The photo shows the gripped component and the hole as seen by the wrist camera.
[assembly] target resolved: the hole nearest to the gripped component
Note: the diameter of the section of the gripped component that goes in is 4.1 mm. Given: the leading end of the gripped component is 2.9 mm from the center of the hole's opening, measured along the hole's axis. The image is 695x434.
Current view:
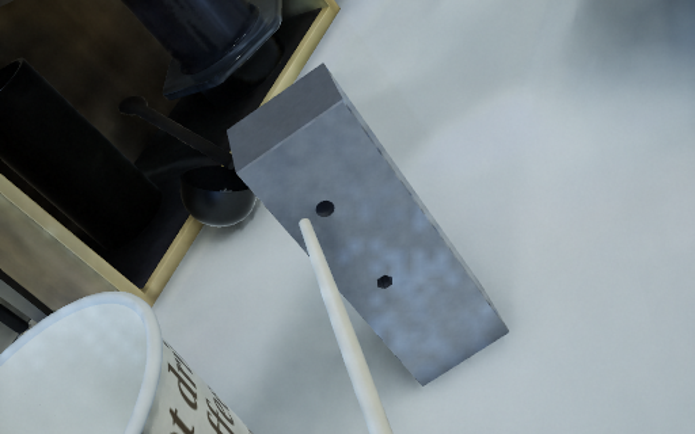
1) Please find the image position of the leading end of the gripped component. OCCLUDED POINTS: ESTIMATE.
(304, 221)
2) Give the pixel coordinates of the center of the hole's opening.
(325, 208)
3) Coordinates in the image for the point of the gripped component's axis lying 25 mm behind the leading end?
(327, 285)
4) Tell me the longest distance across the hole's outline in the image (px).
19
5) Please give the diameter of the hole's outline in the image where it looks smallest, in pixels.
16
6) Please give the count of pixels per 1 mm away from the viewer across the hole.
2.8
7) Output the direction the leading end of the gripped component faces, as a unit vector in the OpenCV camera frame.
[-0.29, -0.70, 0.66]
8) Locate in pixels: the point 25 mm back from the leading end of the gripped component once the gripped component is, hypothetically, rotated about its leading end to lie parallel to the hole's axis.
(320, 270)
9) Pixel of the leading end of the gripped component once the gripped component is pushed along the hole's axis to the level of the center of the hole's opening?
(302, 216)
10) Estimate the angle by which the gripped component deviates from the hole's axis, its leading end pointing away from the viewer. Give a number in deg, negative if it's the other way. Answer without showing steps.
-15
